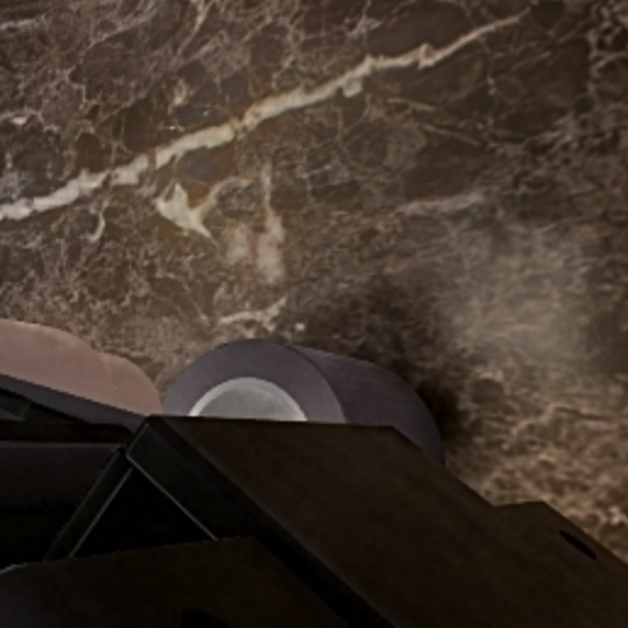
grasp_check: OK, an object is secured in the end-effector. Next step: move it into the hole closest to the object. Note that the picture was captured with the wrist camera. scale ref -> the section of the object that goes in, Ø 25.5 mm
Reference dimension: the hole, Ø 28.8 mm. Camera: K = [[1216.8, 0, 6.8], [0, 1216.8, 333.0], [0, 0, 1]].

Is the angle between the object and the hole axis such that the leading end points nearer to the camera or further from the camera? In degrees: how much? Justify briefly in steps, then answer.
Leading end at (103, 425)
10 mm back along its center line: (73, 423)
If it were straight, that would be at (63, 420)
The difference has a component of 9.1 px nearer to the camera
At about 4.17 px/mm, that's 9.1 / 4.17 = 2.2 mm
Its tail end leans asin(2.2 / 10) = 13° that way, so its leading end points further from the camera
=> Further, 13°
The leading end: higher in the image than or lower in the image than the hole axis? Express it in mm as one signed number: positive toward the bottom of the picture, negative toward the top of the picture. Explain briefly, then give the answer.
Leading end at (103, 425), hole at (241, 462)
Gap along the axis ≈ 32.5 mm
Pushed straight in, it lands at (217, 439)
Its miss has a component of 20.3 px toward the top of the picture
Scale that way ≈ 5.21 px/mm
Offset = 20.3 / 5.21 = 3.9 mm
=> -3.9
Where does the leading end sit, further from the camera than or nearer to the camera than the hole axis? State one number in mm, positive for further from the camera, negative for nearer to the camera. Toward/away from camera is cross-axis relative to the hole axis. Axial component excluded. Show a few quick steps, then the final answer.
Leading end at (103, 425), hole at (241, 462)
Gap along the axis ≈ 32.5 mm
Pushed straight in, it lands at (217, 439)
Its miss has a component of 27.0 px further from the camera
Scale that way ≈ 4.21 px/mm
Offset = 27.0 / 4.21 = 6.4 mm
=> 6.4
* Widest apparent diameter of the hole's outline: 152 px
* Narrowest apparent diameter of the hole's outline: 123 px
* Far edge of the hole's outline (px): (183, 455)
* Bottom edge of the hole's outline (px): (234, 538)
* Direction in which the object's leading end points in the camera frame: [0.57, 0.08, 0.81]
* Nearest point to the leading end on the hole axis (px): (127, 450)
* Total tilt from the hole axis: 13°
